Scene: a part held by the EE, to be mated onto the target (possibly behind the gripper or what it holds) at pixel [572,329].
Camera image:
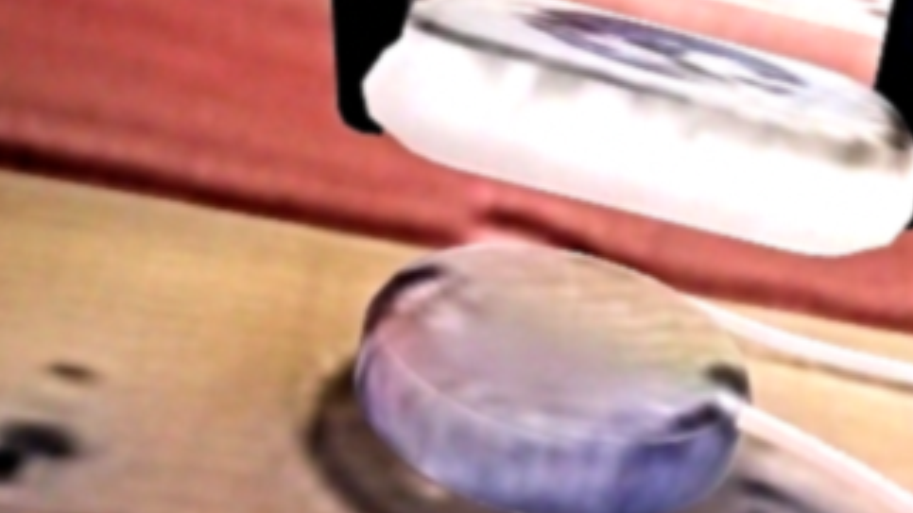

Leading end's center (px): [636, 166]
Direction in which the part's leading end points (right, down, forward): [-0.26, 0.96, 0.14]
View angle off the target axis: 62.7°
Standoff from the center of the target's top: 16.8 mm
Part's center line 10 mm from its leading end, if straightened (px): [665, 61]
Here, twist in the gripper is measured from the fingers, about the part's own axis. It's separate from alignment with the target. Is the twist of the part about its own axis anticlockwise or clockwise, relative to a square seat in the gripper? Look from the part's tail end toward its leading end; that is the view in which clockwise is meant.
Clockwise
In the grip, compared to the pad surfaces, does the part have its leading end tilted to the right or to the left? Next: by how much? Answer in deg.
0.4° left
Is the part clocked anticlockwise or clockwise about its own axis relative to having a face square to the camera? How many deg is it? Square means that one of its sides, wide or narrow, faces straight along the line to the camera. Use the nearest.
0.2° clockwise
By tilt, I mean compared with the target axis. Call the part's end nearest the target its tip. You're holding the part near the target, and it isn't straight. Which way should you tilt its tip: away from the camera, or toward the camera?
away
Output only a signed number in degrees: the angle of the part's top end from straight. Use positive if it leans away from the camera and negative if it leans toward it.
8.1
